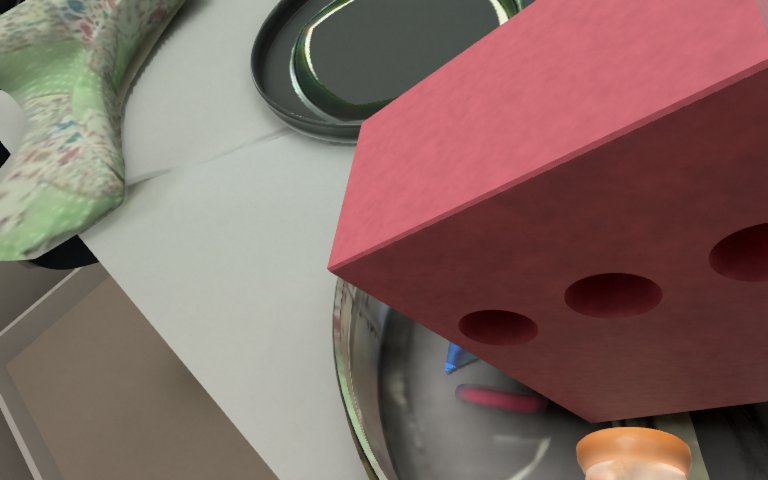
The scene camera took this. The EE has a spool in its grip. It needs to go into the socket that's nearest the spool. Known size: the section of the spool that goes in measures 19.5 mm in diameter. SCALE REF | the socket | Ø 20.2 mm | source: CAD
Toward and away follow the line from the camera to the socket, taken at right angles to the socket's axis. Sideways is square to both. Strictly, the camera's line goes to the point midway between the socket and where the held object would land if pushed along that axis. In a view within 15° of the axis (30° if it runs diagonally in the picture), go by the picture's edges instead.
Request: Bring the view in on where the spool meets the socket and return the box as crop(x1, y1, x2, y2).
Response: crop(450, 180, 750, 480)
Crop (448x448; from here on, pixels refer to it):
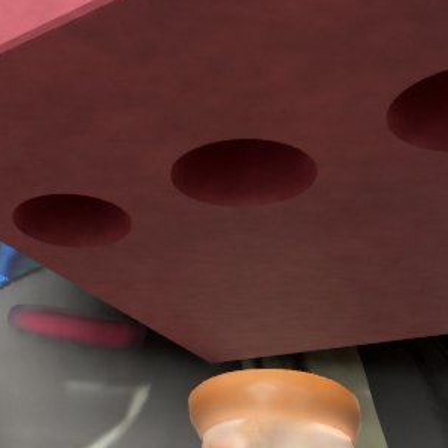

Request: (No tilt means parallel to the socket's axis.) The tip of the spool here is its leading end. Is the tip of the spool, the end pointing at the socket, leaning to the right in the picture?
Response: No

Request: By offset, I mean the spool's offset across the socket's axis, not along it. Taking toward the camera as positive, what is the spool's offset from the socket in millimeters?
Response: 1.5 mm

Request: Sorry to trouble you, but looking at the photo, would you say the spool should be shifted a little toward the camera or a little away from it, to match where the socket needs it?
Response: away

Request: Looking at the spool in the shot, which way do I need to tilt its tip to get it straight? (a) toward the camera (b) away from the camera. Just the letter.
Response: a

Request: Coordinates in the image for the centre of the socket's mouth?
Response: [242, 175]

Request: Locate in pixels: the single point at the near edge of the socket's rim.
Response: [238, 138]

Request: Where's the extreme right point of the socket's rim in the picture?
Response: [317, 172]

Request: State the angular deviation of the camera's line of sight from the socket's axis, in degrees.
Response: 61

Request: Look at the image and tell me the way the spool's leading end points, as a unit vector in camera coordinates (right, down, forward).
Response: [0.15, -0.76, 0.64]

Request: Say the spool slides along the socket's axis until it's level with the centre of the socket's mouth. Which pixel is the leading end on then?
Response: [250, 169]
